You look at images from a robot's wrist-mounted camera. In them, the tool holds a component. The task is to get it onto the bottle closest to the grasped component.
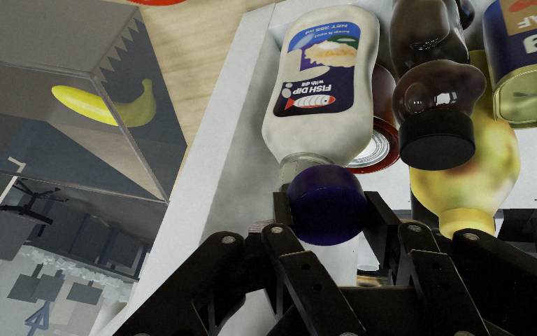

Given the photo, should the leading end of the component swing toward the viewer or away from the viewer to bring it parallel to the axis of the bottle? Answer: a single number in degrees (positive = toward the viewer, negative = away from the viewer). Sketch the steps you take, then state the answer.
Leading end at [322, 195]
10 mm back along its center line: [325, 208]
If it were straight, that would be at [320, 212]
The difference has a component of 3.2 px toward the viewer
At about 0.79 px/mm, that's 3.2 / 0.79 = 4.1 mm
Its tail end leans asin(4.1 / 10) = 24° that way, so its leading end points away from the viewer
=> 24
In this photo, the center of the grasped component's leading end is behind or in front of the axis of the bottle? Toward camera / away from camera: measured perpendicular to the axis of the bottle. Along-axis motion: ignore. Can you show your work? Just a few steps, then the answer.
Leading end at [322, 195], bottle at [304, 195]
Gap along the axis ≈ 11.5 mm
Pushed straight on, it lands at [325, 176]
Its miss has a component of 21.0 px toward the viewer
Scale that way ≈ 0.79 px/mm
Offset = 21.0 / 0.79 = 26.6 mm
=> In front
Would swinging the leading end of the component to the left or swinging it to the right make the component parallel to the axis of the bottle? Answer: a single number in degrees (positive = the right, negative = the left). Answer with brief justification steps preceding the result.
Leading end at [322, 195]
10 mm back along its center line: [325, 208]
If it were straight, that would be at [320, 212]
The difference has a component of 4.3 px to the right
At about 1.99 px/mm, that's 4.3 / 1.99 = 2.2 mm
Its tail end leans asin(2.2 / 10) = 13° that way, so its leading end points to the left
=> 13
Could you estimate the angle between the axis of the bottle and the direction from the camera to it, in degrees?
64
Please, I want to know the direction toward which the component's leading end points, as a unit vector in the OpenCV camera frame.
[-0.02, -0.58, 0.81]
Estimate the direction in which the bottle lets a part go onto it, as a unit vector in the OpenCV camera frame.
[0.19, -0.85, 0.49]
